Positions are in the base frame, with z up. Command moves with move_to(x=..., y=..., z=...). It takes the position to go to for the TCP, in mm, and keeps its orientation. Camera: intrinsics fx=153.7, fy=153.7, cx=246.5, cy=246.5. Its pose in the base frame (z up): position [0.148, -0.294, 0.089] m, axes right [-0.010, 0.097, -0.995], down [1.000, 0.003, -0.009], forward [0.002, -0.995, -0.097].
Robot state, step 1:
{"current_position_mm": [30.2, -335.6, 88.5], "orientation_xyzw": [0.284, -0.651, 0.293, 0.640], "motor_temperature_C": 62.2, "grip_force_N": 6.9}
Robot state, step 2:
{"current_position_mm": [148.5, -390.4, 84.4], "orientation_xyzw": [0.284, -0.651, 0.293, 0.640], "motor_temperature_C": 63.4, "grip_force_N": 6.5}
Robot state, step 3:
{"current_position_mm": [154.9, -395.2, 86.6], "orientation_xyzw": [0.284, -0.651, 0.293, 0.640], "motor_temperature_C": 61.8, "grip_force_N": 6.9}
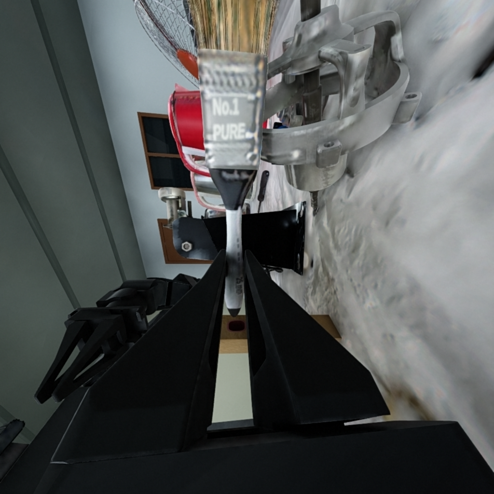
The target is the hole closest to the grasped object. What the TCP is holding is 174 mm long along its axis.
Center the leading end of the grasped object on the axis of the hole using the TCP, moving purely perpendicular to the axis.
move_to(x=157.2, y=-391.4, z=84.5)
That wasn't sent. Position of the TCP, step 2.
[148.5, -390.4, 84.4]
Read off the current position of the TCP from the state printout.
[154.9, -395.2, 86.6]
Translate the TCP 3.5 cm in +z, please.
move_to(x=154.9, y=-395.2, z=121.6)
